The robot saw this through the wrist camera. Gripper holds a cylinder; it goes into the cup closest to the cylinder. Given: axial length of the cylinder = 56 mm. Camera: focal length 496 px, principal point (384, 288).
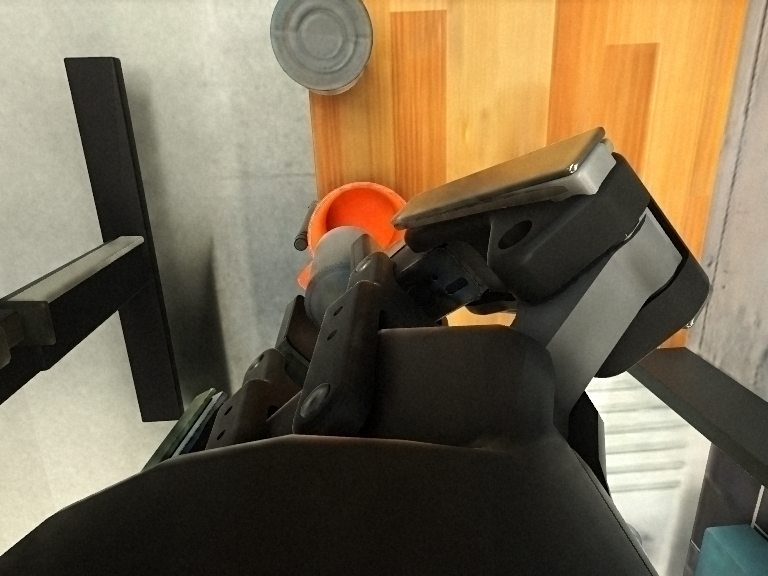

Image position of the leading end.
(347, 258)
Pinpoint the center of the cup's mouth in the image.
(363, 238)
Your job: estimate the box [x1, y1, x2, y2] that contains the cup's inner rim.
[311, 186, 414, 286]
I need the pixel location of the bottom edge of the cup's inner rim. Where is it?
(363, 287)
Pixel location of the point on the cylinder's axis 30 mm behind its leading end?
(347, 281)
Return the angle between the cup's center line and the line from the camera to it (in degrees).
13.7 degrees
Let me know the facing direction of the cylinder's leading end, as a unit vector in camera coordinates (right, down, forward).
[-0.06, -0.34, 0.94]
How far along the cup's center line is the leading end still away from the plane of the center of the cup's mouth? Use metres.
Hard to tell from nearly end-on: probably 0.0320 to 0.0600 m. A side view would help.
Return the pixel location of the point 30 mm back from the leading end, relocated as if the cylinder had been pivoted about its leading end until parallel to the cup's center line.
(348, 280)
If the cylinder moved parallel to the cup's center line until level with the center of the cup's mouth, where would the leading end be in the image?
(347, 230)
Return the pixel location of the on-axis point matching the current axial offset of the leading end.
(367, 266)
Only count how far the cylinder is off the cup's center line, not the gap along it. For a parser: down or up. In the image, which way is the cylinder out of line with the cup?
up
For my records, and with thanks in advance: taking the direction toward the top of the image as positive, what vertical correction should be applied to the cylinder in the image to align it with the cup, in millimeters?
-4.0 mm
